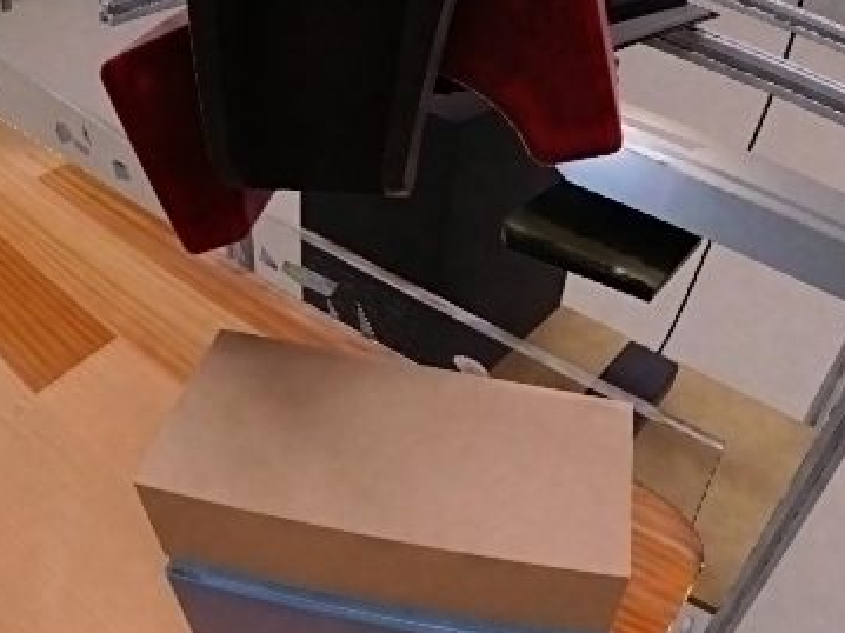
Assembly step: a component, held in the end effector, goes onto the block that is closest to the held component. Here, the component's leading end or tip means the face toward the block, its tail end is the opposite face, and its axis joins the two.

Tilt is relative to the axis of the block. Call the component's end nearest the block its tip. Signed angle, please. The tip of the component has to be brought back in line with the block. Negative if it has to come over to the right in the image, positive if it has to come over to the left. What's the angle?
22°
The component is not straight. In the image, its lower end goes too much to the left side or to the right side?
right
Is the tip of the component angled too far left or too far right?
Too far right
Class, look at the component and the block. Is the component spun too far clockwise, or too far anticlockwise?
anticlockwise
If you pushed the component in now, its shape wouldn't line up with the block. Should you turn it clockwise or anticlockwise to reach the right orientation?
Turn it clockwise.
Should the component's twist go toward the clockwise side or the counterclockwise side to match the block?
clockwise
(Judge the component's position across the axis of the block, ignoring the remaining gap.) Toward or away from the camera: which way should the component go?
Toward the camera
